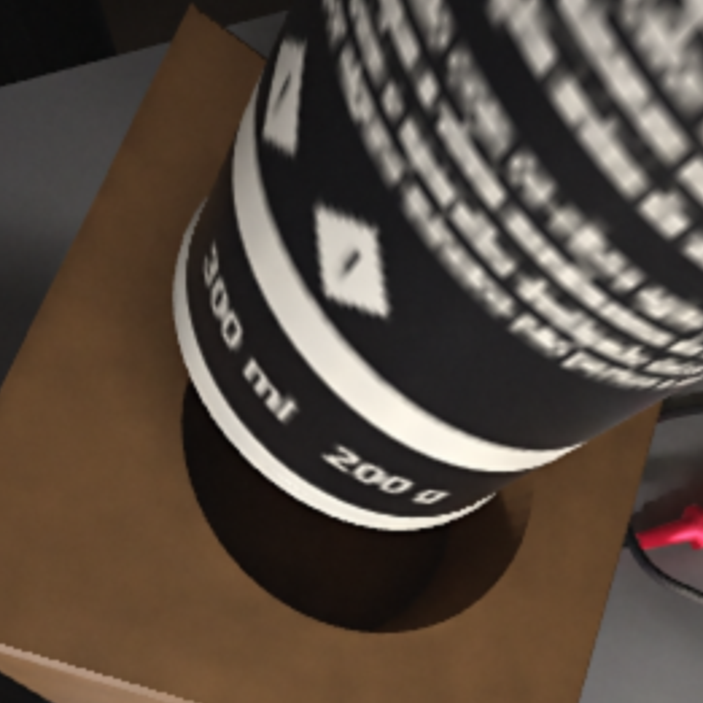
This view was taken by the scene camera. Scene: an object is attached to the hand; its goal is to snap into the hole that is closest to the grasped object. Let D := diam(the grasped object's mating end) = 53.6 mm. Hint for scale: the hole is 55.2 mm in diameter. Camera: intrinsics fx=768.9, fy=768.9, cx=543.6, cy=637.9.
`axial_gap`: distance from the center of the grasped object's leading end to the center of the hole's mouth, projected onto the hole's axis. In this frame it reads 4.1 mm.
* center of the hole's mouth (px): (380, 452)
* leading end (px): (370, 353)
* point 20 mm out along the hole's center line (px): (436, 415)
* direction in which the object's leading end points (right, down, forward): [-0.60, 0.16, 0.78]
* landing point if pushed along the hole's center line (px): (360, 362)

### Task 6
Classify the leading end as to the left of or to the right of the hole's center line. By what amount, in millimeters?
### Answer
3 mm left

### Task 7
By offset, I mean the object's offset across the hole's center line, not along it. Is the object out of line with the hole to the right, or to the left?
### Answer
left

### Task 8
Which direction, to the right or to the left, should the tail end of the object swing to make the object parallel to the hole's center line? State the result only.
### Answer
left

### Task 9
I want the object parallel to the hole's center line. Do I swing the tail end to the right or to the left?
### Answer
left

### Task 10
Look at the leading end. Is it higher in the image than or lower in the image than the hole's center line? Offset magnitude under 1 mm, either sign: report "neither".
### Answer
higher

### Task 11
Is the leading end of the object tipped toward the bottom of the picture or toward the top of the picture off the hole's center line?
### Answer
down
